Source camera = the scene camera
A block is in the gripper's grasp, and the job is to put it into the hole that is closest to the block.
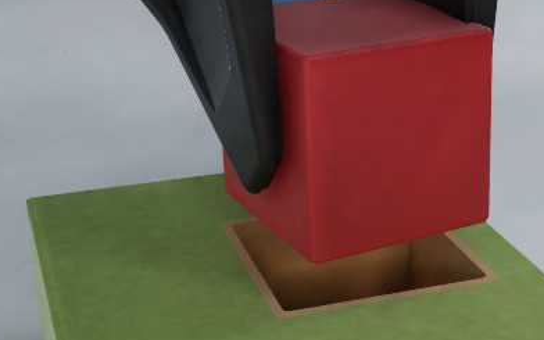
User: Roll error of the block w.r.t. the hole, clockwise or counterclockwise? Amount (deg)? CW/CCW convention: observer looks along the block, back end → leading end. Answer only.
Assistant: 9.6 deg counterclockwise
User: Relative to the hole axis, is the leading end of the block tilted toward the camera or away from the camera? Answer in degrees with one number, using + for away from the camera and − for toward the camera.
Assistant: 0.2
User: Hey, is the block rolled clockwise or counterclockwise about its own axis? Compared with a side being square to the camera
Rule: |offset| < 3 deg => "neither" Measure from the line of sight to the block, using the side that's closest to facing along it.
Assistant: Counterclockwise
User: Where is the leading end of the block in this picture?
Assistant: (353, 208)
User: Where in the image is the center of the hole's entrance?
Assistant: (353, 249)
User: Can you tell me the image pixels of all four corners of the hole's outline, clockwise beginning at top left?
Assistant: (230, 224), (408, 199), (488, 276), (284, 312)
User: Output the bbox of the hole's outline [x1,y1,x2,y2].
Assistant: [230, 199, 488, 312]
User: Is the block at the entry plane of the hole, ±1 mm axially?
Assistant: No
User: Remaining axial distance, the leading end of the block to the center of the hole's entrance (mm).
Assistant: 6 mm
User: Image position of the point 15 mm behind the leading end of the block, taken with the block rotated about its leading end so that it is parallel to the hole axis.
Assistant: (352, 111)
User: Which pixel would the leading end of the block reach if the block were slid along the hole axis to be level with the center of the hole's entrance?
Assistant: (354, 247)
